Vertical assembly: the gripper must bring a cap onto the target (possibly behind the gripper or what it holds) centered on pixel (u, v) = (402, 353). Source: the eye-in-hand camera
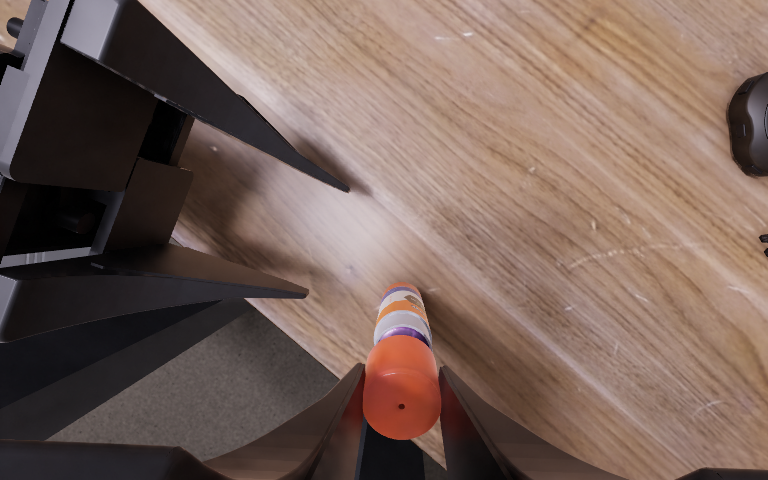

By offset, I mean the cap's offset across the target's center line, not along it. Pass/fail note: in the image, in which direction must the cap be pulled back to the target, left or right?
Right
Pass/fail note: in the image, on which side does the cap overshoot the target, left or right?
Left
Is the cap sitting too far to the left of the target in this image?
Yes
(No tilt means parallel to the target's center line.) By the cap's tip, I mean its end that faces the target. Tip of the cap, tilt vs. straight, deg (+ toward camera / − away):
8°
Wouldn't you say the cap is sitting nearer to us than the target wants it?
No
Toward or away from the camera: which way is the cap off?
Away from the camera
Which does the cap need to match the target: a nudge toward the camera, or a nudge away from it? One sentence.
It needs a nudge toward the camera.
